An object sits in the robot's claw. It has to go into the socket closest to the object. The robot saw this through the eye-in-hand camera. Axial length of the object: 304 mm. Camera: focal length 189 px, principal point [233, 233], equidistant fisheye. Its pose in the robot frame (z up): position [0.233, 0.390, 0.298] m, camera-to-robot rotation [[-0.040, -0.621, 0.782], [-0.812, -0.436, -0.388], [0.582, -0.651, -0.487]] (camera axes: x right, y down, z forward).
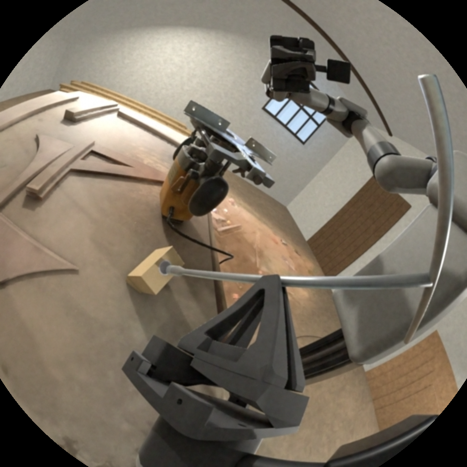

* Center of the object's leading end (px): [169, 269]
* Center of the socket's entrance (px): [165, 267]
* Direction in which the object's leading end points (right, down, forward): [-0.68, 0.13, 0.72]
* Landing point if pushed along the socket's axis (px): [169, 269]
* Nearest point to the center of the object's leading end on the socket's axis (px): [166, 267]
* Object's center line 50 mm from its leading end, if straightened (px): [189, 268]
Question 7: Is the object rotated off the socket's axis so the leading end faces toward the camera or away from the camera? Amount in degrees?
Away, 9°
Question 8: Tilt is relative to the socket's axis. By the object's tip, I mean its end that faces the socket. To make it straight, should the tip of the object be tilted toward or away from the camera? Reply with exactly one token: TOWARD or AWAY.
TOWARD
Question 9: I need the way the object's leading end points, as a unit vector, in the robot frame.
[0.51, 0.22, -0.83]
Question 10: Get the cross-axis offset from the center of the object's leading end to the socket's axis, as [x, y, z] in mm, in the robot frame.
[-0.6, 7.1, 2.4]
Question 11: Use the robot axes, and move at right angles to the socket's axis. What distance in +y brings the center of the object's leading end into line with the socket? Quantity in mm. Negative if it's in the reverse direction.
+7.1
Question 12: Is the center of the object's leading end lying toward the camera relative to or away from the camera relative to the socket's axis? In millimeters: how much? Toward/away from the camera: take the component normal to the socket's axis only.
Away, 6.5 mm
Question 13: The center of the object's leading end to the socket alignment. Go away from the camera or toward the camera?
Toward
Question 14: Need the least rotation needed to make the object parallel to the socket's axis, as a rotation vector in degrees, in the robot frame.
[5, 6, 5]
